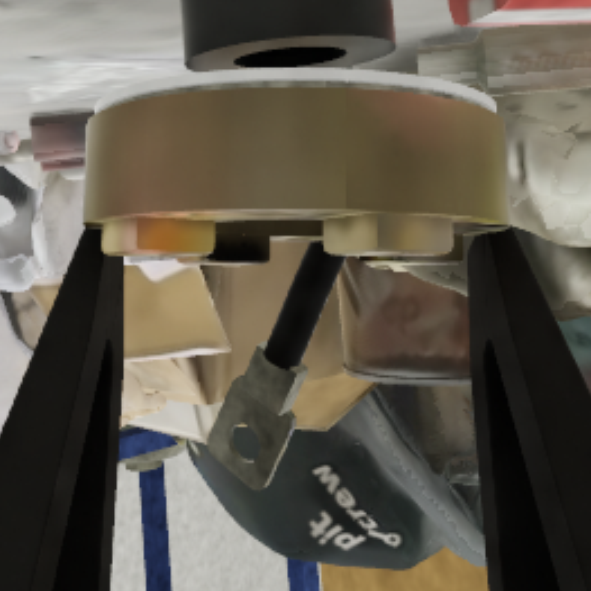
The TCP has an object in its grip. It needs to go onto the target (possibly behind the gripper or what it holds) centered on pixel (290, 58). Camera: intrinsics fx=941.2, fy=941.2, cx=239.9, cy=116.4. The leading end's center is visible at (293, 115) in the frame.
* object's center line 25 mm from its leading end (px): (293, 307)
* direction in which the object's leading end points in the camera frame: [0.01, -0.98, 0.19]
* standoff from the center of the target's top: 6.0 mm
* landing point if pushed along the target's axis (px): (289, 70)
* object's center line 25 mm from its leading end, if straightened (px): (309, 306)

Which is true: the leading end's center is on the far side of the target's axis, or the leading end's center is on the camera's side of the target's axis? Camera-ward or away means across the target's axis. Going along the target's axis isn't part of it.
far side

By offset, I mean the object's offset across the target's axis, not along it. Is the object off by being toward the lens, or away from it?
Away from the lens, 9.7 mm.

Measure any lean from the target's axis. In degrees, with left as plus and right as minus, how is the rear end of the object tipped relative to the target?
+5°

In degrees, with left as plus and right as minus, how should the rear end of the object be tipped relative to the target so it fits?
-5°

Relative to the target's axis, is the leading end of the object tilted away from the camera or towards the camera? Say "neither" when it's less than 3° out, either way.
away

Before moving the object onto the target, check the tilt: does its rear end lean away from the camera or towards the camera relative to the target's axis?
towards
